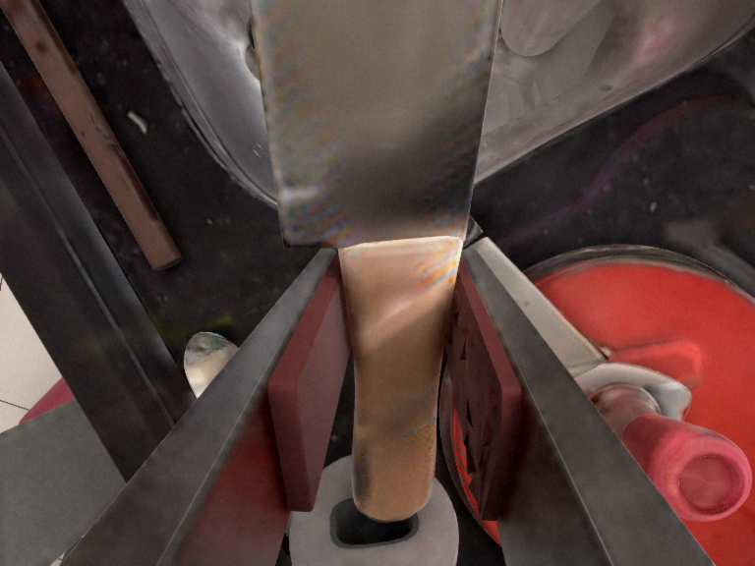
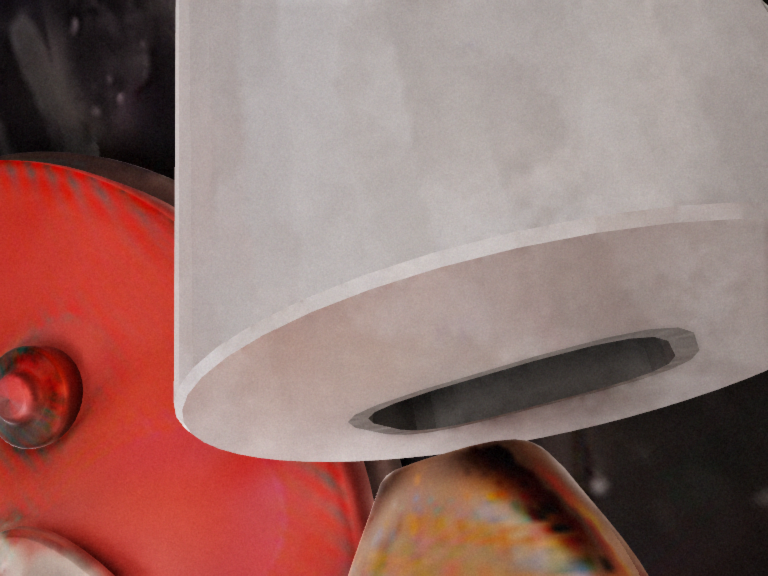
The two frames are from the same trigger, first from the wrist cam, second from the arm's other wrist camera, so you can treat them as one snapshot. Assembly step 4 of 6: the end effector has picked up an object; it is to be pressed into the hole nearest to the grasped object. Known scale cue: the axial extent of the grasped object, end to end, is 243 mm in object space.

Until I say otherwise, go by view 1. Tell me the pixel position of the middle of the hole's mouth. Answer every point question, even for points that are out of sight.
(374, 519)

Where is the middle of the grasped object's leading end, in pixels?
(391, 502)

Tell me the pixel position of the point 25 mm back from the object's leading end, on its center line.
(391, 470)

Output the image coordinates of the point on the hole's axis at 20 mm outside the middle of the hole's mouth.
(373, 481)

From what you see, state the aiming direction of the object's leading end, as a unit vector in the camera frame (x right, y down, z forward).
[0.02, 0.79, 0.61]

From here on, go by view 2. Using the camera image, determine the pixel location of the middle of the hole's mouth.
(515, 391)

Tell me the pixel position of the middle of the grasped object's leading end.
(469, 467)

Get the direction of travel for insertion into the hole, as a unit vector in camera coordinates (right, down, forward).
[-0.14, -0.89, 0.42]

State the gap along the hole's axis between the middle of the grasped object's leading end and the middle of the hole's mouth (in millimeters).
6

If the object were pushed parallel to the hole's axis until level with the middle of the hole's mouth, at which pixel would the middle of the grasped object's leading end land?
(458, 410)

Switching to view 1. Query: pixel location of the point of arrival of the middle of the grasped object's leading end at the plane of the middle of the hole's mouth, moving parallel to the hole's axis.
(391, 512)

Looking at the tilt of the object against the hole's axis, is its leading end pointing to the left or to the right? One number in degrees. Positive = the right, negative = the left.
0

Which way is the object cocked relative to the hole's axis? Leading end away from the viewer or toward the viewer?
Away

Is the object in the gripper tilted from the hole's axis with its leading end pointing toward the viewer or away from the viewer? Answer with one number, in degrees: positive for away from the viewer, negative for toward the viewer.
14

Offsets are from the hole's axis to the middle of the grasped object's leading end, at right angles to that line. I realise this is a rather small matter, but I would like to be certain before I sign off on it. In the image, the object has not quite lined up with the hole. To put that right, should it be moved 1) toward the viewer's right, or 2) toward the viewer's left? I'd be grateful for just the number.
2

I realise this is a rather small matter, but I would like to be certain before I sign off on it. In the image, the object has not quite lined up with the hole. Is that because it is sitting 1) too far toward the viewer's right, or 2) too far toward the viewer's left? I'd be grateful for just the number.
1

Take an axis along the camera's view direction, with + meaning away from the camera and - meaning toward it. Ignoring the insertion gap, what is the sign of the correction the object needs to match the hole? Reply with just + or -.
-

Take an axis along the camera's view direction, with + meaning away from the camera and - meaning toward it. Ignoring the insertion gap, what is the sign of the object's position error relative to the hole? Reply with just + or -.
+

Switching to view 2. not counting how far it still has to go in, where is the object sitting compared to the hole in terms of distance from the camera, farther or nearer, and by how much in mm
farther, 3 mm

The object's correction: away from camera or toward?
Toward the camera.
